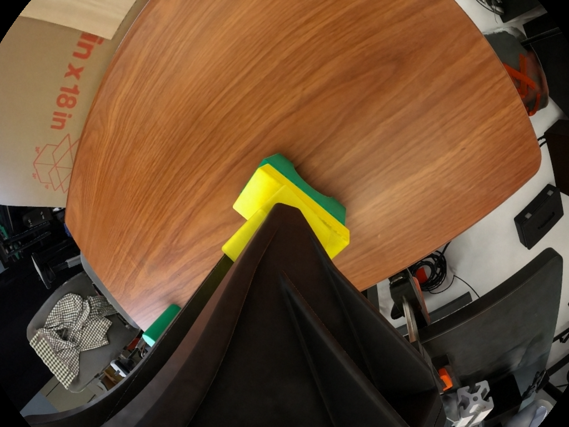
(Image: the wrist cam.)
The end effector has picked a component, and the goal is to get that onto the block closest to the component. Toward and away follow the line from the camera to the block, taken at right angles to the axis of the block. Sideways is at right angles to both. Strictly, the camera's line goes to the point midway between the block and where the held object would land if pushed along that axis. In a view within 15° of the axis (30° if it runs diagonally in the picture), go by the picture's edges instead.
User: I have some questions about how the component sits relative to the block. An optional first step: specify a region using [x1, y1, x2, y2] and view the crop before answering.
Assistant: [190, 110, 390, 310]
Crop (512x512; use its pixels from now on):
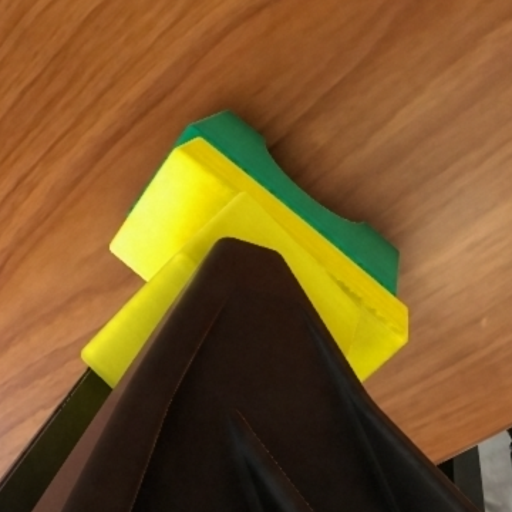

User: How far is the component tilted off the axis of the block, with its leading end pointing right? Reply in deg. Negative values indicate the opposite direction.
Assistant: 1

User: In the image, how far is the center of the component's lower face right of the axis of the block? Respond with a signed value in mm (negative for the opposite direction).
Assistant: 0.2

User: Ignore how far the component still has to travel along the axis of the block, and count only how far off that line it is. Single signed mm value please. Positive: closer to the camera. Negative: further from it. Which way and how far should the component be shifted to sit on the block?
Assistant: -4.7

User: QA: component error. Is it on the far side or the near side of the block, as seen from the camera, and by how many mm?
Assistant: Near side, 4.7 mm

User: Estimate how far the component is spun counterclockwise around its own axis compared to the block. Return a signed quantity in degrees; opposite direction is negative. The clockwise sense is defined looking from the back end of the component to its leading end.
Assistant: -7

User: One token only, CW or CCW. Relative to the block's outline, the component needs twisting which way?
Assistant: CCW

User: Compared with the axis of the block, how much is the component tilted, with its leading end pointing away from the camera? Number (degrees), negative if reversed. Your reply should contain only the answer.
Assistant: -5

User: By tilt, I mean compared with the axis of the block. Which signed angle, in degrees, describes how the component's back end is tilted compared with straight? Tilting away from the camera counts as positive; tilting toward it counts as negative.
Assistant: +5°
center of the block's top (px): [251, 294]
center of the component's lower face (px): [253, 294]
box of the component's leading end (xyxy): [152, 186, 364, 384]
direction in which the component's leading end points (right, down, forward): [0.32, -0.42, 0.85]
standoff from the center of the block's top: 8.4 mm
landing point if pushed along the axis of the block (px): [263, 276]
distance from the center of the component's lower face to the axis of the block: 4.7 mm
